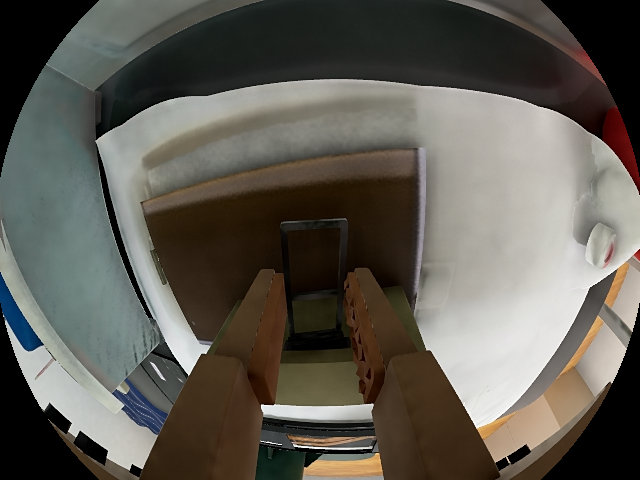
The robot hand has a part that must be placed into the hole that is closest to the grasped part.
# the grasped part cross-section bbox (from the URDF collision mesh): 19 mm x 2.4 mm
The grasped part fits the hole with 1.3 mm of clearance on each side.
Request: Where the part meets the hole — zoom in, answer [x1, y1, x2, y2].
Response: [200, 170, 420, 390]
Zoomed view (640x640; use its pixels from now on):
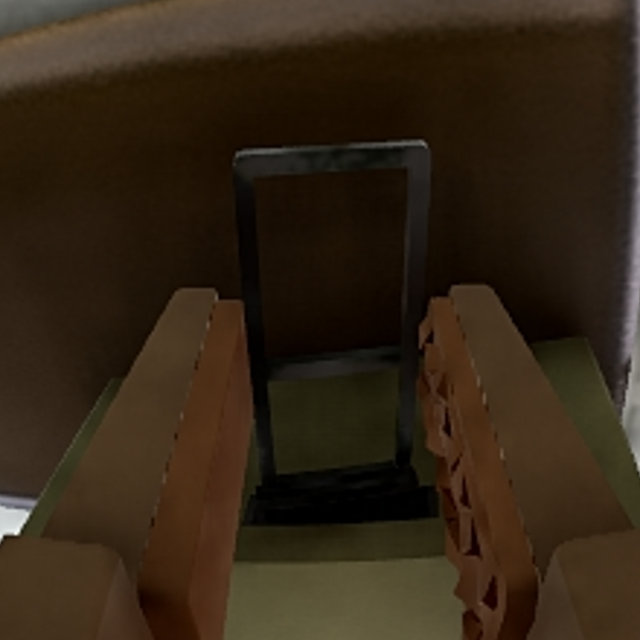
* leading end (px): (337, 494)
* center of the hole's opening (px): (339, 507)
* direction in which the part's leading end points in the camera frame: [0.00, 0.92, 0.39]
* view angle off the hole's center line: 43 degrees
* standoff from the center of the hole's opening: 2 mm
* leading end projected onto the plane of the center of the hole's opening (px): (340, 508)
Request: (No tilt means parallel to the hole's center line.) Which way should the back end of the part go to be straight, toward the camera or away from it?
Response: Away from the camera, by 3°.
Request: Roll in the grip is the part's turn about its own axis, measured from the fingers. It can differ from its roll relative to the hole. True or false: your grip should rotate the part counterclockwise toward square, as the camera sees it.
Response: False
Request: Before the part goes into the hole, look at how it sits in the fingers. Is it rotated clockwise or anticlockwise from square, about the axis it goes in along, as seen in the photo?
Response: It's rotated anticlockwise from square.
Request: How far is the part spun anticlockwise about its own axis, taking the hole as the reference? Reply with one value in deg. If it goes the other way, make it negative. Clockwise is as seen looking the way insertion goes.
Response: 15
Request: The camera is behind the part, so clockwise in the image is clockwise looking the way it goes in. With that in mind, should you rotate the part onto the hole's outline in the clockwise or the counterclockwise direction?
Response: Rotate it in the clockwise direction.
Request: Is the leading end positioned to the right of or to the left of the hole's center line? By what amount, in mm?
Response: 0 mm
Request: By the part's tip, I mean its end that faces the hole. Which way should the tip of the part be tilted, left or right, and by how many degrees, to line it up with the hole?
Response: Right, 9 degrees
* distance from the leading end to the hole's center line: 0 mm
